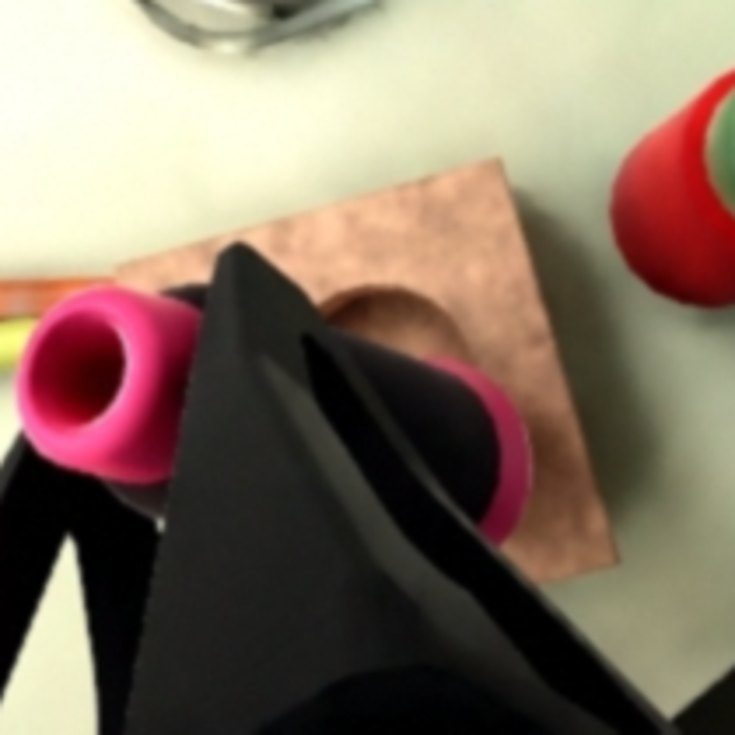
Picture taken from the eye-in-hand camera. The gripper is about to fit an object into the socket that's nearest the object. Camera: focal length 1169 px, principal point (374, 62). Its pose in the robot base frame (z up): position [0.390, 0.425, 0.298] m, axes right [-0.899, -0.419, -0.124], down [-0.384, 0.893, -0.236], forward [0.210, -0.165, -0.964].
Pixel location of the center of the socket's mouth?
(376, 382)

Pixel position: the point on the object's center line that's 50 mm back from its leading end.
(319, 441)

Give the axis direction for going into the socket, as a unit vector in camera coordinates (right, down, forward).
[0.12, 0.24, 0.96]

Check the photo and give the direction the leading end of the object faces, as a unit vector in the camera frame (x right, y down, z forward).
[0.39, 0.37, 0.84]

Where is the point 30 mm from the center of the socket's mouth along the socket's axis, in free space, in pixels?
(356, 386)

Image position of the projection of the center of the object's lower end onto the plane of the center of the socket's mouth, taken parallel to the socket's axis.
(437, 458)

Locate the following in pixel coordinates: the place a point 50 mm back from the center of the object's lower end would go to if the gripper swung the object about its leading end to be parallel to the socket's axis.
(406, 497)

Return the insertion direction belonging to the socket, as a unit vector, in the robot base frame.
[0.00, 0.00, -1.00]

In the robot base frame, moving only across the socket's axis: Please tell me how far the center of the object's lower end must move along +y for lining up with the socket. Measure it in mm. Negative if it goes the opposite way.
-8.3

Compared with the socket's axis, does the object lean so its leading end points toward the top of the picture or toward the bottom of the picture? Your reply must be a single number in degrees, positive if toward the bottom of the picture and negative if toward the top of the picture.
9

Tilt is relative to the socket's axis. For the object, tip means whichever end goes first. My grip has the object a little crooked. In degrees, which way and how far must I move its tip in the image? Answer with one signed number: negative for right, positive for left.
16°

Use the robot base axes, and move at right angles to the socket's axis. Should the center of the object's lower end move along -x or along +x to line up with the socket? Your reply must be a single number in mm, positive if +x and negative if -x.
17.9

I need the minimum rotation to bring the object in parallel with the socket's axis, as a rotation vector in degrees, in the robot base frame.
[-1, -19, 0]

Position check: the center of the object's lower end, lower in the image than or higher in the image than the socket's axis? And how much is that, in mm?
Lower, 15.1 mm

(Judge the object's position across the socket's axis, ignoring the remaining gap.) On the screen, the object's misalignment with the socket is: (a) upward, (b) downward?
(b) downward

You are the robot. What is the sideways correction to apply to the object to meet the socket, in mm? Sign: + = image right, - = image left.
-12.7 mm

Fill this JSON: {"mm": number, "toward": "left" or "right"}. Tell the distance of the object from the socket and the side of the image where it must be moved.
{"mm": 12.7, "toward": "left"}
